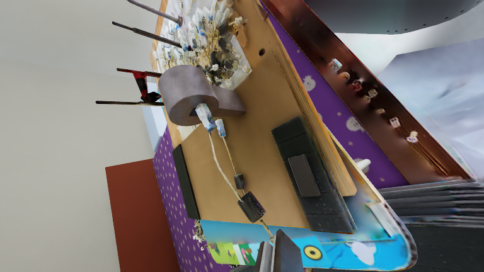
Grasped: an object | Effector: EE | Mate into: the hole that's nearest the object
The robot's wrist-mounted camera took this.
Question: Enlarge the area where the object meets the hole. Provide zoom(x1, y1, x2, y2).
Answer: zoom(160, 60, 260, 160)
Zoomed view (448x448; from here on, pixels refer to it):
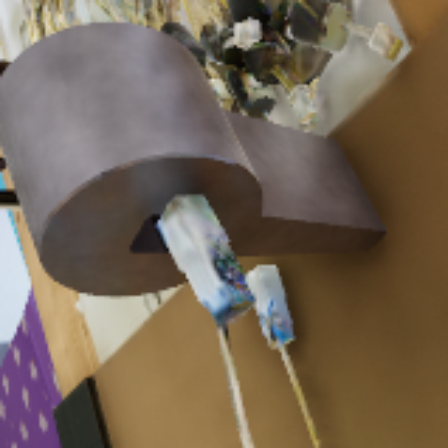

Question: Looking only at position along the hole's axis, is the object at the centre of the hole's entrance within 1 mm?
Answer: yes

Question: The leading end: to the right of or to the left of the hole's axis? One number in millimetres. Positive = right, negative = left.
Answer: 6

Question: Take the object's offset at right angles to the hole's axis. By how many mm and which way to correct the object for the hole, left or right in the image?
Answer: 6 mm left

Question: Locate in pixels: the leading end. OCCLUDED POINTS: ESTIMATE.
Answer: (179, 210)

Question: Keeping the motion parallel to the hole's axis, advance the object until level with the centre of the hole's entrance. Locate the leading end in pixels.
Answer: (178, 208)

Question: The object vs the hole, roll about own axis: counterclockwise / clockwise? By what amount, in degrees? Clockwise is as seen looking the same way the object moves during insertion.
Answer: counterclockwise, 1 degree

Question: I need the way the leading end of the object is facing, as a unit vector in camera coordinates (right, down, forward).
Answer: [-0.51, -0.82, 0.26]

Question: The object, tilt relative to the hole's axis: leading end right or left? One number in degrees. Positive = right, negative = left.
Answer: -5

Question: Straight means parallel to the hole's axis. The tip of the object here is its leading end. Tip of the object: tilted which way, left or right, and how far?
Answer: 5° to the left

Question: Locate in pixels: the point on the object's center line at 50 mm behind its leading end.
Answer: (282, 390)

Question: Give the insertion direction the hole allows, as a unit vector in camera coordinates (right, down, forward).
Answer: [-0.43, -0.85, 0.31]

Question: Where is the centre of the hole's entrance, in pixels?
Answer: (159, 234)

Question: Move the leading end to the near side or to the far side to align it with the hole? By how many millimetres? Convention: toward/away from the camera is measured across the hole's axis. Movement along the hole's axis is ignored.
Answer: far side, 8 mm
